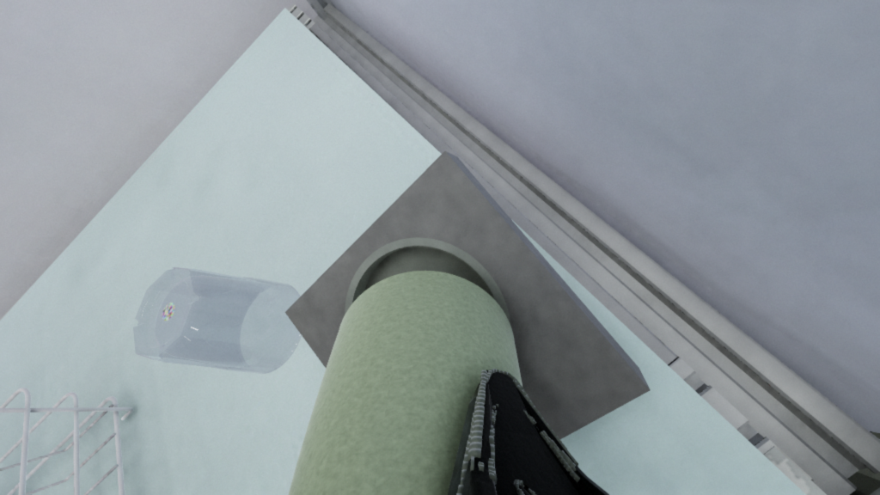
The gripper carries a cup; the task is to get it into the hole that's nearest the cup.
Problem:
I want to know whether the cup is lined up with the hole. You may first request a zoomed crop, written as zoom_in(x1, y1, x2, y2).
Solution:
zoom_in(220, 125, 590, 495)
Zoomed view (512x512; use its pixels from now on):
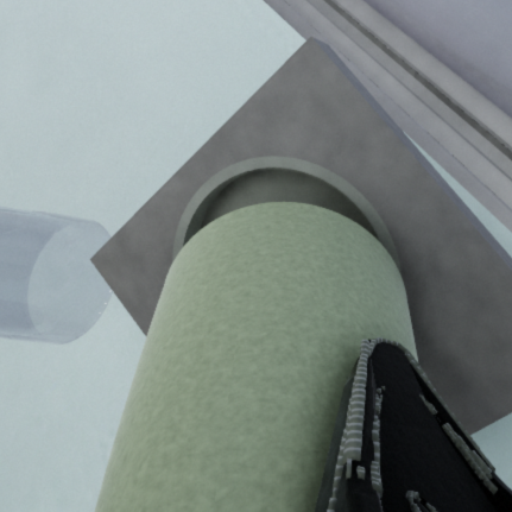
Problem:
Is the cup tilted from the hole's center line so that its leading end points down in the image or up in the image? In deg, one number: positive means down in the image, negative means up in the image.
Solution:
-9
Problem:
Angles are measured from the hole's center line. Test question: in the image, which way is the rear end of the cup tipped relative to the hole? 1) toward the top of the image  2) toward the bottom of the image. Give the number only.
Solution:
2
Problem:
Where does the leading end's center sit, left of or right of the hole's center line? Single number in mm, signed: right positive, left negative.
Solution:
8.7
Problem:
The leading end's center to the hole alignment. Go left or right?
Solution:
Left
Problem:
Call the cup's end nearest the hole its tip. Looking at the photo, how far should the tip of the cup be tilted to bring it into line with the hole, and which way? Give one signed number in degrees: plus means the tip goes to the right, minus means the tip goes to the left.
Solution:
18°
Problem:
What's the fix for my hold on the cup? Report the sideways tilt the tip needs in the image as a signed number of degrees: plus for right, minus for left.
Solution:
18°
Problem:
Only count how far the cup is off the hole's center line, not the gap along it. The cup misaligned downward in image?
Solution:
Yes
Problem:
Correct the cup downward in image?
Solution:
No
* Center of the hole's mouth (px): (278, 278)
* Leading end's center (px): (284, 316)
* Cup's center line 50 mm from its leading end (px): (275, 439)
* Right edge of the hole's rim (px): (390, 291)
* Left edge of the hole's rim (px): (181, 266)
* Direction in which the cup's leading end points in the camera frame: [0.00, -0.28, 0.96]
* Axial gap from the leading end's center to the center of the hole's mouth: 16.3 mm
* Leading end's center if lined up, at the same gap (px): (260, 294)
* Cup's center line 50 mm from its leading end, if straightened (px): (208, 402)
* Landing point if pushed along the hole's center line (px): (300, 297)
